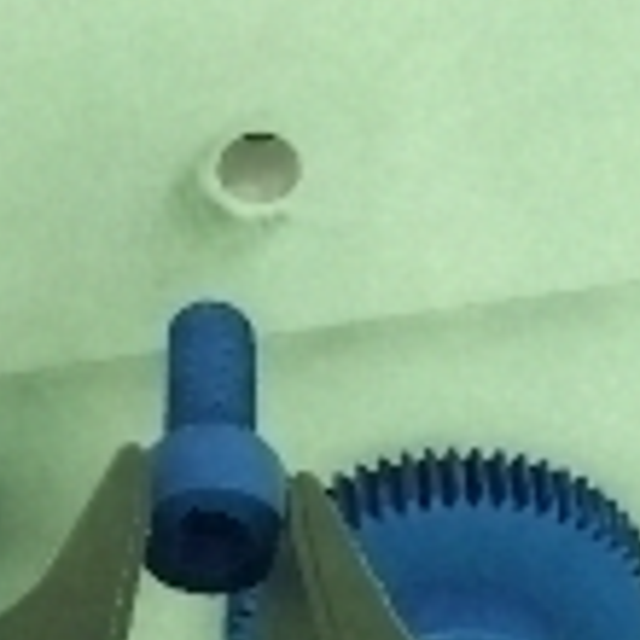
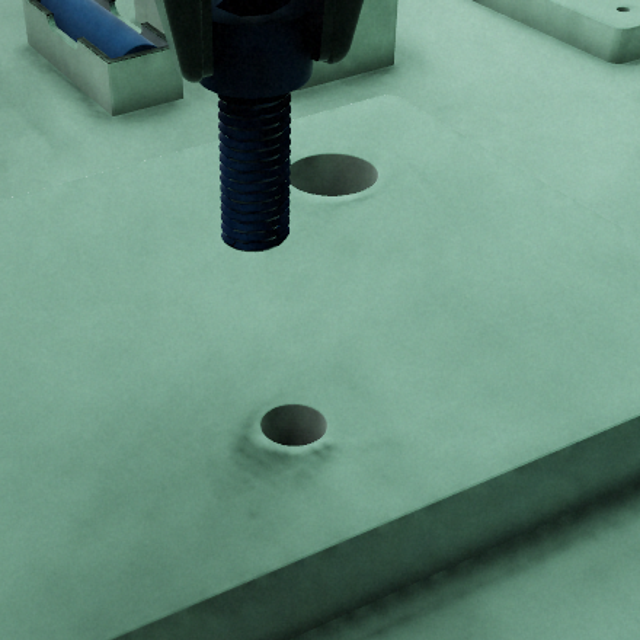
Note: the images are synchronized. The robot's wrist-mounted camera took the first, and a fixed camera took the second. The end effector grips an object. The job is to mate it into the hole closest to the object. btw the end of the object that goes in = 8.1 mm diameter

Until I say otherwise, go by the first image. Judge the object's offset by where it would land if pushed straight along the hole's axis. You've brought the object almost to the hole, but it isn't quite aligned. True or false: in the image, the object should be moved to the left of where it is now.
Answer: False

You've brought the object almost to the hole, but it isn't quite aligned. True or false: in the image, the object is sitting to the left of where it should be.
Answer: True

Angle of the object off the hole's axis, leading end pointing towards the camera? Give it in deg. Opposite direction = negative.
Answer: 1
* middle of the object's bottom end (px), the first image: [211, 334]
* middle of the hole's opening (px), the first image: [259, 169]
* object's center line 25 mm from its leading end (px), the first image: [211, 518]
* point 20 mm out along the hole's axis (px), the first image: [263, 274]
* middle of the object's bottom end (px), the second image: [255, 236]
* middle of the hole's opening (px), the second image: [293, 424]
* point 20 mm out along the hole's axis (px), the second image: [295, 300]
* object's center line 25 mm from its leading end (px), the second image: [253, 30]
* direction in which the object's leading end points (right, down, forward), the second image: [0.04, 0.77, 0.63]
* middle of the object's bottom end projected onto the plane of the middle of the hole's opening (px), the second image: [258, 431]
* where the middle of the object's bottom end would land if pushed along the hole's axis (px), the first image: [212, 168]
